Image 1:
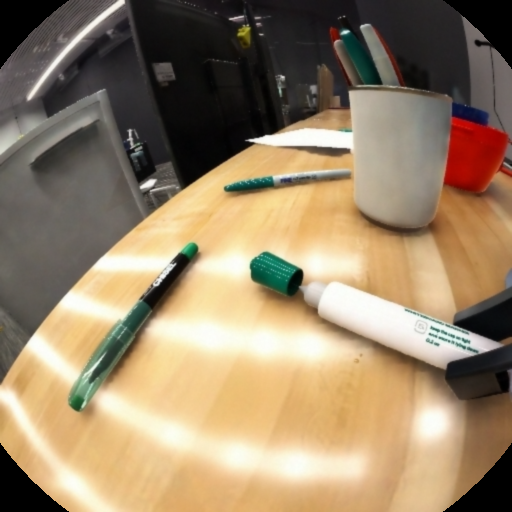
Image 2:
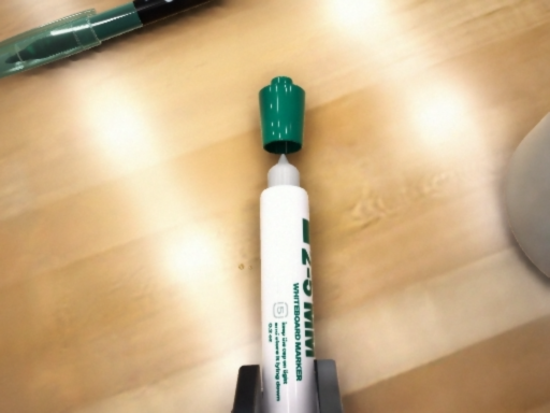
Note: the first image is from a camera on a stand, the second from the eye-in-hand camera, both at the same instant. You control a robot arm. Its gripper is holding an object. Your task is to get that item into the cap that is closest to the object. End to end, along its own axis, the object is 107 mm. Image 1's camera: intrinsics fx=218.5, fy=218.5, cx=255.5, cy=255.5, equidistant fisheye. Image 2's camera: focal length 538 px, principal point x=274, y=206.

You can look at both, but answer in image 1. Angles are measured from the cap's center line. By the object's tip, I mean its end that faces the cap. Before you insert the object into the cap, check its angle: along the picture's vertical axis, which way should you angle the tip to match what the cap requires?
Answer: Up
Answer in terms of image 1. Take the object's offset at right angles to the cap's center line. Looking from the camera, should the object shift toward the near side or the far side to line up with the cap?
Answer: Near side
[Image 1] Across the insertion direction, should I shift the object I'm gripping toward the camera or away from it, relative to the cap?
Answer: I should shift it toward the camera.
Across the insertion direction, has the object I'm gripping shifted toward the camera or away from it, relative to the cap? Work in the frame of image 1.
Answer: It has shifted away from the camera.
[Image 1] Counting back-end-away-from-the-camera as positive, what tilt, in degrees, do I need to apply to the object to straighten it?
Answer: 2 degrees
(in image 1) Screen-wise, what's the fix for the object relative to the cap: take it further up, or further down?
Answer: Take it further up on the screen.
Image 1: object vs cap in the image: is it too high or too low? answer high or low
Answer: low
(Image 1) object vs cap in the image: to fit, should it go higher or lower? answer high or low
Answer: high
